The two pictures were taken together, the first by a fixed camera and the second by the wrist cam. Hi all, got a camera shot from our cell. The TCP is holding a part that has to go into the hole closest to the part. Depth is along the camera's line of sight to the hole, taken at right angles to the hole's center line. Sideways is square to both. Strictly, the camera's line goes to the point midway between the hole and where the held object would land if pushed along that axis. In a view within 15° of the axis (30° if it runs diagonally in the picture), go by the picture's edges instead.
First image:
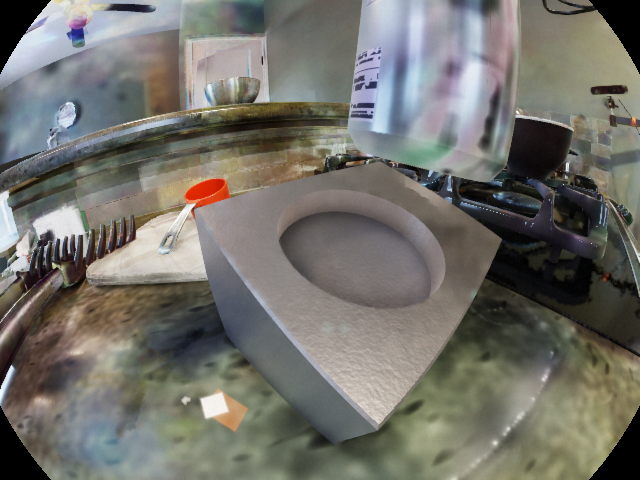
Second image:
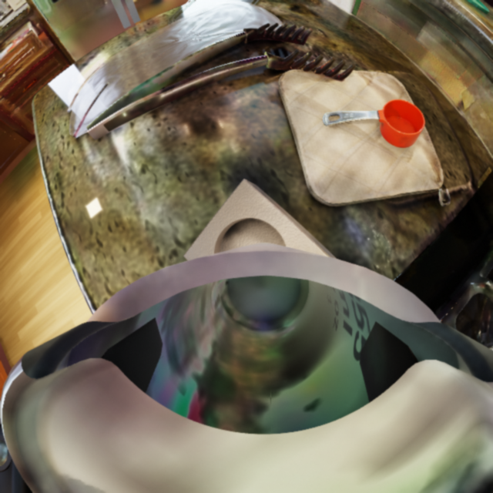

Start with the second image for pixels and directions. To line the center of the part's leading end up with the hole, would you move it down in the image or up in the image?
up

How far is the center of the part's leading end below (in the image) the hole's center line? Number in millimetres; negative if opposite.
+16

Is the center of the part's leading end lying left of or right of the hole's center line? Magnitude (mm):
right, 17 mm

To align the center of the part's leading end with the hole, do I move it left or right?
left

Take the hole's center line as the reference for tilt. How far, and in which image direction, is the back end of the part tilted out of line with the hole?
13° to the right

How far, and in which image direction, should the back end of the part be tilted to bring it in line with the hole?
13° to the left

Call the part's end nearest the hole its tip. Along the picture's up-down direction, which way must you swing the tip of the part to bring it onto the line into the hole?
Upward

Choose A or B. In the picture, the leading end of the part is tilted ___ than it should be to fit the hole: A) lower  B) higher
A
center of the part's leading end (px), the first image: (423, 162)
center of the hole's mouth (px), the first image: (366, 234)
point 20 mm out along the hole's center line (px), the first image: (385, 181)
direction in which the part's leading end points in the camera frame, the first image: [-0.11, 0.89, 0.44]
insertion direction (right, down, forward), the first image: [-0.17, 0.75, 0.64]
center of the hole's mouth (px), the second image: (249, 256)
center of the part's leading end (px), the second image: (264, 286)
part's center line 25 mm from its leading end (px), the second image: (264, 294)
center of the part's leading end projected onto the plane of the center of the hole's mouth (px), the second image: (271, 278)
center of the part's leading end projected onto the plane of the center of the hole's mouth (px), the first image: (402, 215)

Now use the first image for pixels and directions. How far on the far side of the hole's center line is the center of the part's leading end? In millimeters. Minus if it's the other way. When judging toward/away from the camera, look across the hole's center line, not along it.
+21

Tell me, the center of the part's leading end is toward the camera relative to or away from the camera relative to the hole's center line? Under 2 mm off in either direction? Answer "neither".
away
